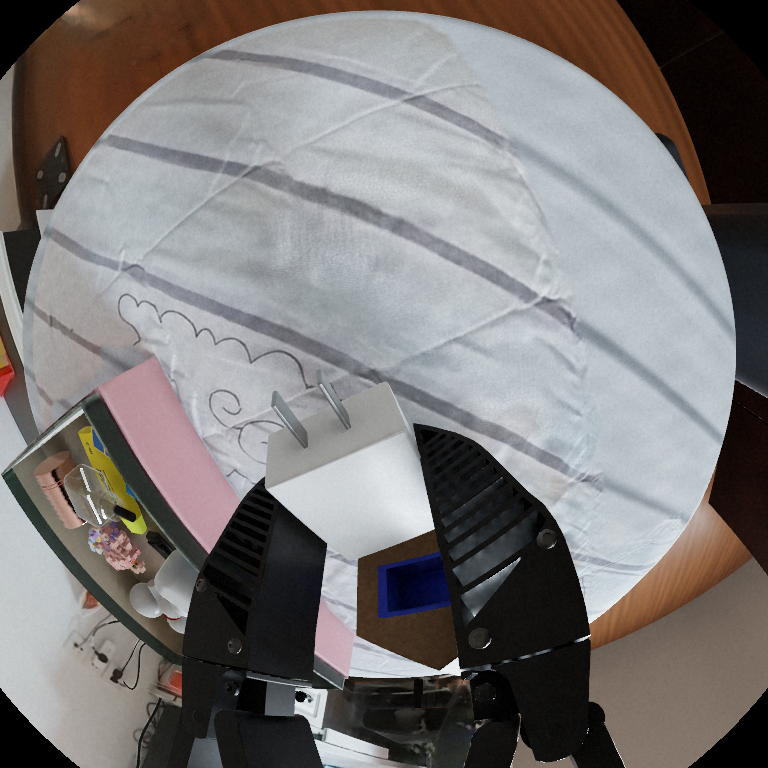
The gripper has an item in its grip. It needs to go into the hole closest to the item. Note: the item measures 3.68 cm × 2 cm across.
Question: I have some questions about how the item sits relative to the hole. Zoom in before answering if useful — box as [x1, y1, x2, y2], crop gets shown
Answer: [310, 400, 640, 730]
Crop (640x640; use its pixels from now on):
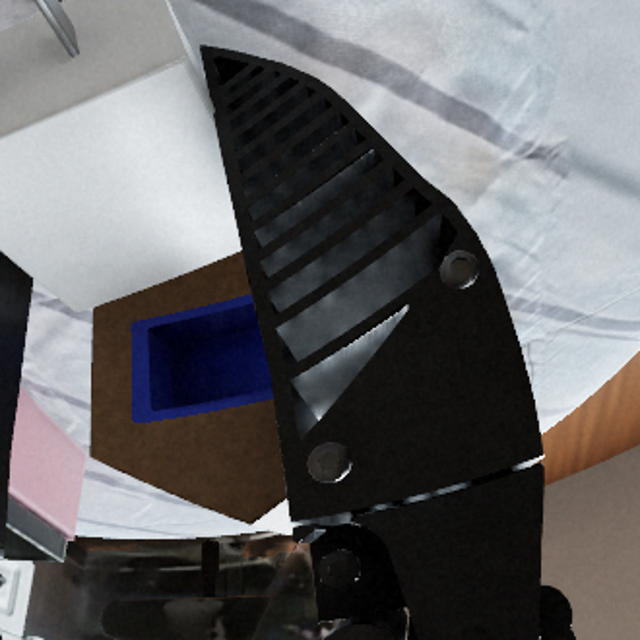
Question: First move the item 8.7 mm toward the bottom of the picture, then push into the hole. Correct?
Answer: No. Swing the item's back end 3 degrees to the left and 4 degrees toward the top of the picture, pivoting on its leading end. Twist it 10 degrees clockwise, as seen from its back end. Then make that move, and guide it straight in.
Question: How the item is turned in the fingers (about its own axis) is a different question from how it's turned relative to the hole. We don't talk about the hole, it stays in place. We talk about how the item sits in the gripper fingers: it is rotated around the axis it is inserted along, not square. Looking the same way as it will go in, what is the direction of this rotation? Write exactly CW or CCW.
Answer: CCW
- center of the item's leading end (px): [160, 233]
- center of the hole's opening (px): [231, 351]
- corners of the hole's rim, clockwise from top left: [147, 327], [310, 286], [327, 374], [150, 411]
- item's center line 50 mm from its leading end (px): [21, 46]
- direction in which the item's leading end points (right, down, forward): [0.36, 0.73, 0.58]
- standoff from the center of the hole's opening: 38.6 mm
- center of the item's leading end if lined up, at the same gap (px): [160, 275]
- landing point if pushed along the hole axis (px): [230, 316]
